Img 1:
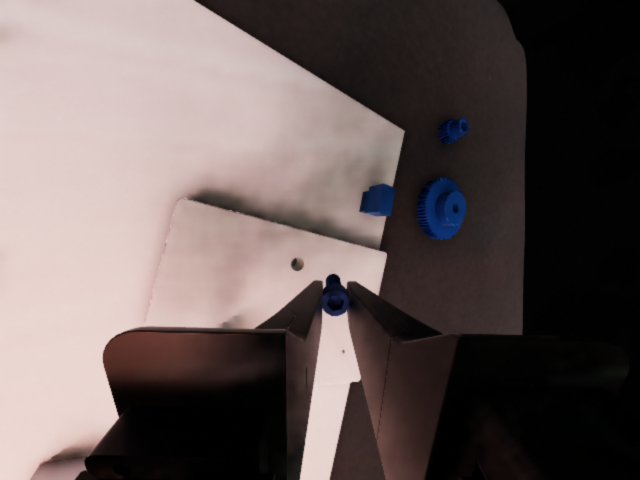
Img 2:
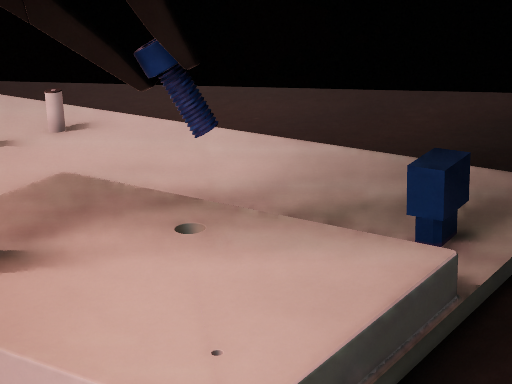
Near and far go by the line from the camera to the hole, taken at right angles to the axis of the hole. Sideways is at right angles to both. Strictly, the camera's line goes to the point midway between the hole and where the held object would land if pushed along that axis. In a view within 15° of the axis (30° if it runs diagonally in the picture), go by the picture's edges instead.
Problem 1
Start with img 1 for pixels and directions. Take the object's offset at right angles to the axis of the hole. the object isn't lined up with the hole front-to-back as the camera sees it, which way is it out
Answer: back, away from the camera
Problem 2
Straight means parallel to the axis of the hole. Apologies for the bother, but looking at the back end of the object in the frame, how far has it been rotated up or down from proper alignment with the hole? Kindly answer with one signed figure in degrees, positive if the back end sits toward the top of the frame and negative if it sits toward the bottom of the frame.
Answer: -17.6°
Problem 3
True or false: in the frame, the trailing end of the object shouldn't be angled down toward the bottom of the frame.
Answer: True
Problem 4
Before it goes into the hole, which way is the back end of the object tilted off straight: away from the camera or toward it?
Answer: The back end is tilted 22.3° toward the camera.
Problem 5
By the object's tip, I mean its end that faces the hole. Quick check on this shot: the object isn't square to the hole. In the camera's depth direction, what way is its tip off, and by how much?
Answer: Away from the camera, 22.3°
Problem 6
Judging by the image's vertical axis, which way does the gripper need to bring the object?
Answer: Up
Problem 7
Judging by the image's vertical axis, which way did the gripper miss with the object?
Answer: Down
